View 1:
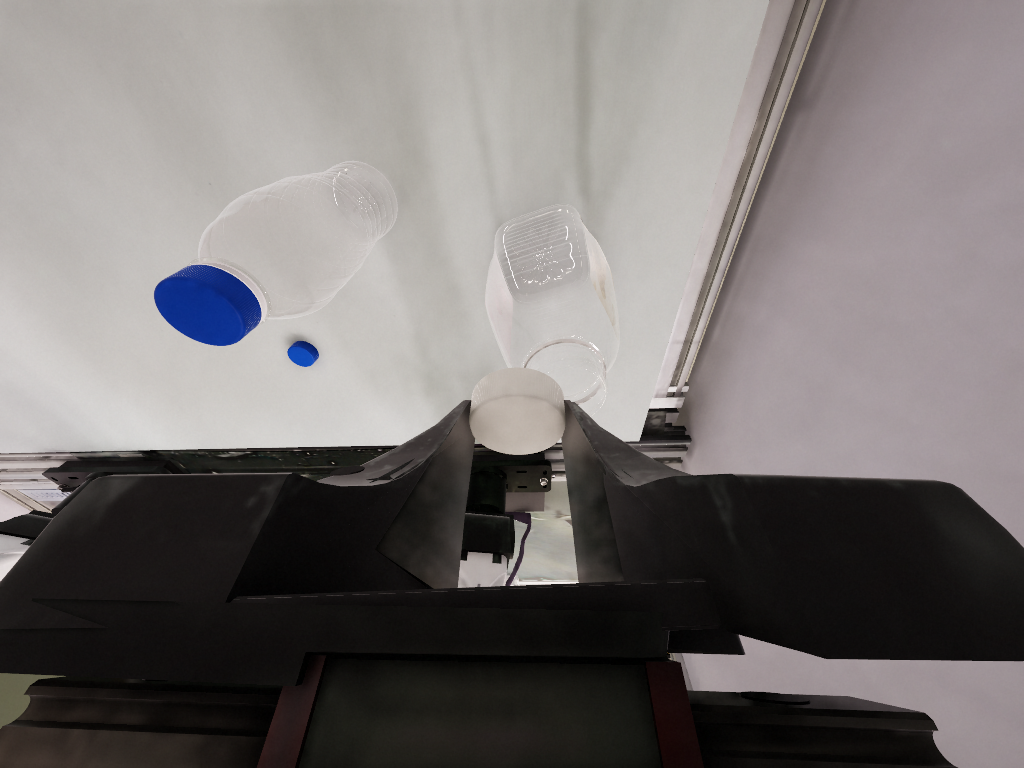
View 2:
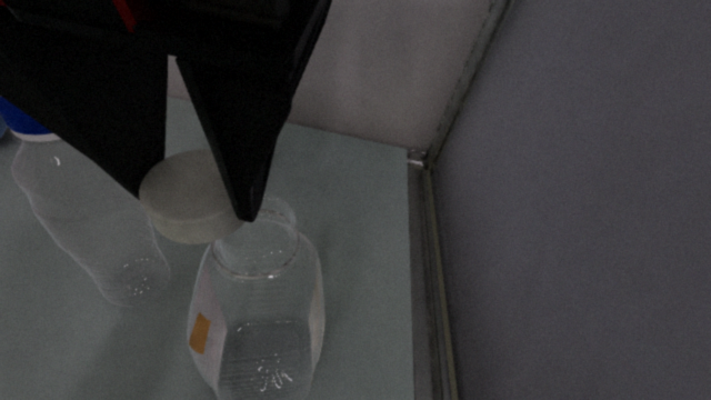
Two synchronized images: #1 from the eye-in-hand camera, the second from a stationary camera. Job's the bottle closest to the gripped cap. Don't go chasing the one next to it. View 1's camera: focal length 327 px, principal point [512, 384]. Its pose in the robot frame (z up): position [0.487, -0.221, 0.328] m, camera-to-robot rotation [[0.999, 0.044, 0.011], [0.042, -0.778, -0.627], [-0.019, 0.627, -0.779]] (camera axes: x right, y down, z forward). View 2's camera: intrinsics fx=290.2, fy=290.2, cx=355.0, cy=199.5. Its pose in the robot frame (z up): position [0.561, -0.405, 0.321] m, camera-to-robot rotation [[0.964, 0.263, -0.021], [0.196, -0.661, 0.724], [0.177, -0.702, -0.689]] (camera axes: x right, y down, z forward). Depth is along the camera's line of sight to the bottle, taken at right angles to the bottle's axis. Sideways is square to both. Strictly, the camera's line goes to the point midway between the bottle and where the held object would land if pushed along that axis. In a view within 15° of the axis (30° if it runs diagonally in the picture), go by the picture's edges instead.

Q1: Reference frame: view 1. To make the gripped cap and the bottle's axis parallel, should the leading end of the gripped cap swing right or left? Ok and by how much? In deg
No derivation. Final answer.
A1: Left, 1°

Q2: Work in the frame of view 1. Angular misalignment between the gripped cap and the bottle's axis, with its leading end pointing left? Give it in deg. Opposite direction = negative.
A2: -1

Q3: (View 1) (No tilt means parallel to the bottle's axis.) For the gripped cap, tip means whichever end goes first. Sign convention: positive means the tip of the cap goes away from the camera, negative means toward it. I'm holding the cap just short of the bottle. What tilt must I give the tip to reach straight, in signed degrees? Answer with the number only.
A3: 5

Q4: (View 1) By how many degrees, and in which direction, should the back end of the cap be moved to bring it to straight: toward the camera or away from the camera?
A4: 5°, toward the camera
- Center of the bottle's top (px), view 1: [567, 397]
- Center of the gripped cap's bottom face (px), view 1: [517, 401]
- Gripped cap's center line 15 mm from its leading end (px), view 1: [517, 427]
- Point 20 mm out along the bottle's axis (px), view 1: [572, 428]
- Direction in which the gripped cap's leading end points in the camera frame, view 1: [0.03, -0.70, 0.71]
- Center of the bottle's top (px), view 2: [255, 219]
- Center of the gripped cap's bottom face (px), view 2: [205, 204]
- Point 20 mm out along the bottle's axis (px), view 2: [252, 188]
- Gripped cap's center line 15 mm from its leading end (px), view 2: [197, 182]
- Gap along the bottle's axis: 2.9 mm
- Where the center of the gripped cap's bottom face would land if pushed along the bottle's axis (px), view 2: [206, 208]
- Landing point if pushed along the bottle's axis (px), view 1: [517, 397]
